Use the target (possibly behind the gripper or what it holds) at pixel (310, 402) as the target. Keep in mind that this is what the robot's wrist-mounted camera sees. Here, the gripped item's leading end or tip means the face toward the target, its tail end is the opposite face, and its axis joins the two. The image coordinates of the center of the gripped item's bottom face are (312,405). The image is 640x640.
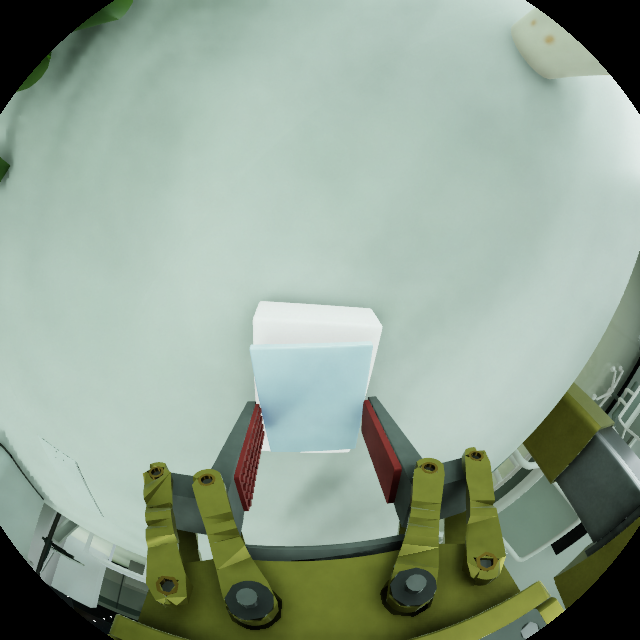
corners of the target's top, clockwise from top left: (252,317), (384,325), (350,453), (258,451)
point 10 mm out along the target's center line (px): (311,414)
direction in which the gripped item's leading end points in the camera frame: [-0.07, -0.49, 0.87]
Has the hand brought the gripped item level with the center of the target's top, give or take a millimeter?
no
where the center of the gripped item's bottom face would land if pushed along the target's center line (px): (311,394)
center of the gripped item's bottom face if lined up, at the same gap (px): (311,413)
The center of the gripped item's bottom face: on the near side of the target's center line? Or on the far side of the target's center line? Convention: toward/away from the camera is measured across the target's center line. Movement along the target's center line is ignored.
near side
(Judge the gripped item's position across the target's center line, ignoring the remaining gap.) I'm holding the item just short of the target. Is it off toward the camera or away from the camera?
It's off toward the camera.
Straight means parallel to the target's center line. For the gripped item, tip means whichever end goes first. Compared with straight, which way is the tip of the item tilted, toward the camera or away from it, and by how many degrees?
Toward the camera, 4.1°
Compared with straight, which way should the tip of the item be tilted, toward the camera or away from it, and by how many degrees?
Away from the camera, 4.1°
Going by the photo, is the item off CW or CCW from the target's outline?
It's off 5.7° CCW.
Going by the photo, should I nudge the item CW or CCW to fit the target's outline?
Nudge it 5.7° CW.
